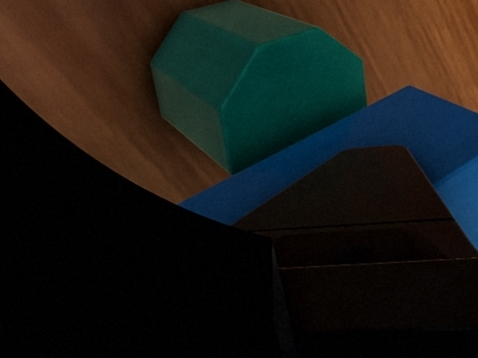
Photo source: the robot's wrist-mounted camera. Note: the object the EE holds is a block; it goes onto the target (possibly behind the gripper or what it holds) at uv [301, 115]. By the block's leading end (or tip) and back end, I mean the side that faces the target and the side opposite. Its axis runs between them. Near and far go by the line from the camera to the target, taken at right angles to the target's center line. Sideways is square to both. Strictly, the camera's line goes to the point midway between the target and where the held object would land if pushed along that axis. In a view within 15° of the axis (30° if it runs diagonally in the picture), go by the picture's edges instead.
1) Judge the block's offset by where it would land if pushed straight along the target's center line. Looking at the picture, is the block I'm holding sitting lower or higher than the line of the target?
lower
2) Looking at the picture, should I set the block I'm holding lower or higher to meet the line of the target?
higher
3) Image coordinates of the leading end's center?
(304, 204)
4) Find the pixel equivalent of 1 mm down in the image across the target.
4.8
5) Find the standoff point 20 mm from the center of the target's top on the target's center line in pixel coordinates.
(358, 147)
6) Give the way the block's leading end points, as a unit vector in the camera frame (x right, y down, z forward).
[-0.57, -0.22, 0.79]
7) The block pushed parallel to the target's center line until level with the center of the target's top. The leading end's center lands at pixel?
(275, 182)
